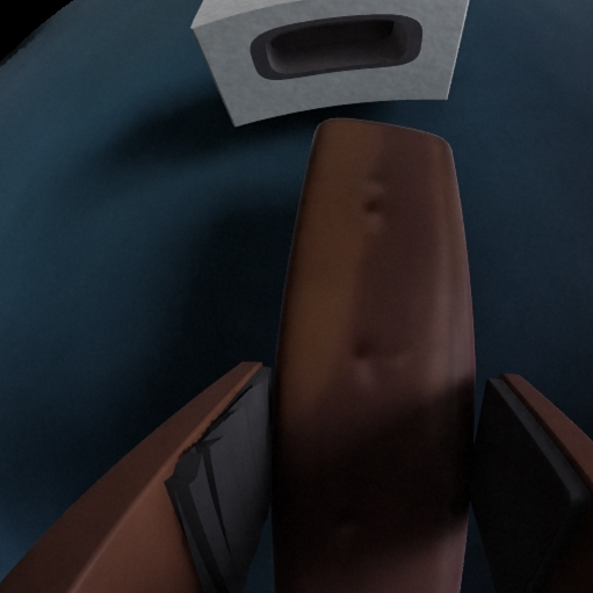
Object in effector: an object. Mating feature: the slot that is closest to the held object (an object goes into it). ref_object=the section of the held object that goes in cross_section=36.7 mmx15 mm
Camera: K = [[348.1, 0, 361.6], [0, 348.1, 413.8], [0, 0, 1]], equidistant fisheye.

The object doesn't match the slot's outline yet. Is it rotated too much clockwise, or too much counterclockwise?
It's rotated too much clockwise.
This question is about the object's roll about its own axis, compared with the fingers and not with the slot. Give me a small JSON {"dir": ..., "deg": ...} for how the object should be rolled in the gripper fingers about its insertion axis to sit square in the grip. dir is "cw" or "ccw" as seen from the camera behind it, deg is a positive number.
{"dir": "ccw", "deg": 12}
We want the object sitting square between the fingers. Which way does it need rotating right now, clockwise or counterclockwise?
It needs rotating counterclockwise, by 12°.
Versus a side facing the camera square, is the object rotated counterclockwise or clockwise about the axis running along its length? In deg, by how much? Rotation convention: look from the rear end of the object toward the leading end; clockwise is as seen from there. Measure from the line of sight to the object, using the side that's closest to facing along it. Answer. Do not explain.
13° clockwise
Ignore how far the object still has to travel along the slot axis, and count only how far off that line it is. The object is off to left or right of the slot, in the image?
Right
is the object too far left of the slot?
no
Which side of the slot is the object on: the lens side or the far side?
the far side
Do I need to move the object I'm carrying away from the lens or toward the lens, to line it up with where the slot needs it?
I need to move it toward the lens.
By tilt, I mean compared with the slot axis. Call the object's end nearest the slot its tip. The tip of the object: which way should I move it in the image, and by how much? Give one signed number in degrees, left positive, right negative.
11°
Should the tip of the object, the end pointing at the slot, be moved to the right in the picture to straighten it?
No
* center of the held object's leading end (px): (383, 135)
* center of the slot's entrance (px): (337, 45)
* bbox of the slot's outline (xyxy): [266, 19, 407, 73]
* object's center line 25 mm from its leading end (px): (381, 205)
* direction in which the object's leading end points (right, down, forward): [0.04, -1.00, 0.01]
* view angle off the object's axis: 43°
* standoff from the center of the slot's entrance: 26.2 mm
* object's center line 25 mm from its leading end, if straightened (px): (403, 203)
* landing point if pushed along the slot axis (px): (366, 86)
